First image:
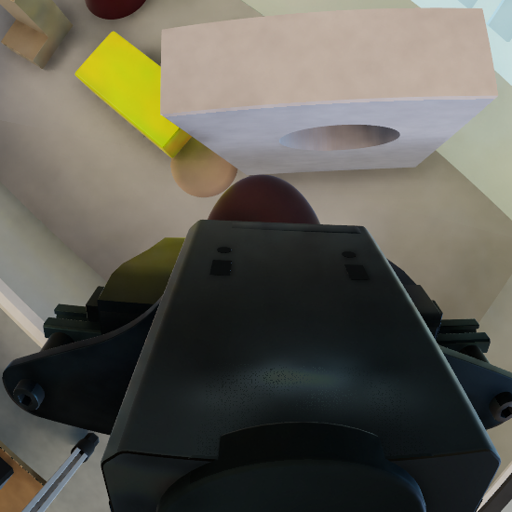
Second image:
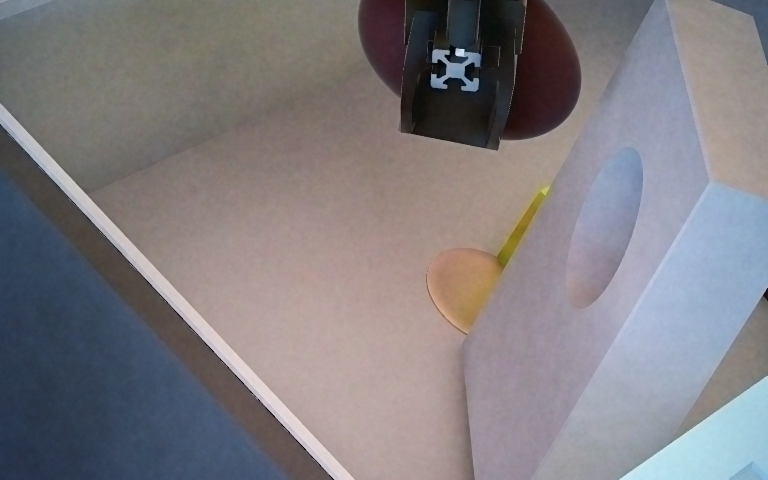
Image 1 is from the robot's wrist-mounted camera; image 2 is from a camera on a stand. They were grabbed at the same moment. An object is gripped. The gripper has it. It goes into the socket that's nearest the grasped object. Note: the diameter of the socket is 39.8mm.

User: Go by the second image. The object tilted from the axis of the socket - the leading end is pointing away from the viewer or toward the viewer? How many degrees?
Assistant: Away, 9 deg
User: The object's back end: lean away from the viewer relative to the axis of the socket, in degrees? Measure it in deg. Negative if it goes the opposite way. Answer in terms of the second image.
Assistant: -9
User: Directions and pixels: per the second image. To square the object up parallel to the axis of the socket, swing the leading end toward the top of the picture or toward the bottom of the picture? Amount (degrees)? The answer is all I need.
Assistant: Up, 12 deg
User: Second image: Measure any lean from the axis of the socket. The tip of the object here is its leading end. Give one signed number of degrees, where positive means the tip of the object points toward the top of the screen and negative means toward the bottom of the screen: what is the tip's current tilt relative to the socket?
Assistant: -12
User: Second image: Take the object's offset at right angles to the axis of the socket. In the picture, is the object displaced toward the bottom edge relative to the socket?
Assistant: No
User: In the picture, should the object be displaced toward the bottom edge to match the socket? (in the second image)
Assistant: Yes
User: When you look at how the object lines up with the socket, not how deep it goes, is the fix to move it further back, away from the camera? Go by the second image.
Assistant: No
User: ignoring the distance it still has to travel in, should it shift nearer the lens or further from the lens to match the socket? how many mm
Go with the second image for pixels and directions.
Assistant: nearer the lens, 15.0 mm
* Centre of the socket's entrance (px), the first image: [339, 139]
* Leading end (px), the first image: [260, 177]
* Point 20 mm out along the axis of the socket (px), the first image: [343, 199]
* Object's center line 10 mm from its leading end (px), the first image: [261, 209]
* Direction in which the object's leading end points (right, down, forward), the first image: [-0.02, -0.95, 0.32]
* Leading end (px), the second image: [567, 108]
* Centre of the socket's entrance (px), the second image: [603, 227]
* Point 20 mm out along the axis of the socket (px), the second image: [526, 201]
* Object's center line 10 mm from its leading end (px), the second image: [535, 87]
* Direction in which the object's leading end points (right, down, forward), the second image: [0.78, 0.46, 0.41]
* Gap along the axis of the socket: 13.2 mm
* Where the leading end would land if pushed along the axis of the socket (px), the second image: [617, 125]
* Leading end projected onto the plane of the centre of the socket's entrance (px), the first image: [258, 134]
